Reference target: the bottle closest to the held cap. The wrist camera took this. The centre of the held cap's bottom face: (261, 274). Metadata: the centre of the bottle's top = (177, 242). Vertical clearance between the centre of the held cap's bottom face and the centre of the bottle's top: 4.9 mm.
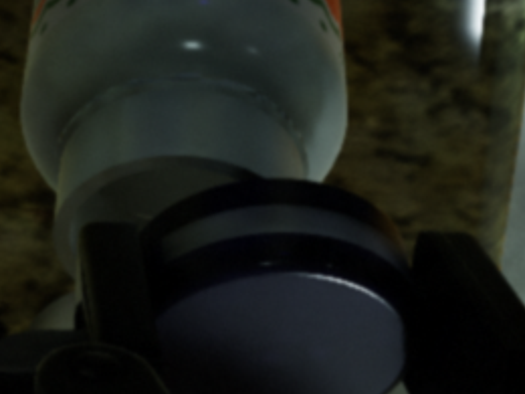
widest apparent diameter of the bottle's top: 254 px
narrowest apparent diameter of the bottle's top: 162 px
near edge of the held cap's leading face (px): (265, 175)
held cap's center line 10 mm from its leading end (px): (267, 331)
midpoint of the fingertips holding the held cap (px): (266, 286)
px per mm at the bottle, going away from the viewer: 4.5
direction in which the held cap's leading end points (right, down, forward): [0.01, -0.77, 0.64]
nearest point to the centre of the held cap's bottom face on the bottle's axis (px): (177, 269)
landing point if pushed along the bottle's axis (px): (260, 247)
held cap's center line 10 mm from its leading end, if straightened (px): (262, 332)

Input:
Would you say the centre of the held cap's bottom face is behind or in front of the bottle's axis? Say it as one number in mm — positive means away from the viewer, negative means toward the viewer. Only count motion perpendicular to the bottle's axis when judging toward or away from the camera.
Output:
1.0

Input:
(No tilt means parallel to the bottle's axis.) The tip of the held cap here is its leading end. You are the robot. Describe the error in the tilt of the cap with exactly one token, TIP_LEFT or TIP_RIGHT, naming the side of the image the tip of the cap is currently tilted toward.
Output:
TIP_LEFT

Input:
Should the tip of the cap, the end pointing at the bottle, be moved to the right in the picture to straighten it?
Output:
Yes

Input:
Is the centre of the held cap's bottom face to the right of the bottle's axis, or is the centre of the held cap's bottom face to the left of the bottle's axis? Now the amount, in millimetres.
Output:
right, 11.7 mm

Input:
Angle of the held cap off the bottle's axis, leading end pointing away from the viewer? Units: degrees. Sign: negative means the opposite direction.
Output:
1

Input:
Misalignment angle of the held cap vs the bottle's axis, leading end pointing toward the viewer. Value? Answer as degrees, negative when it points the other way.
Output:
-1
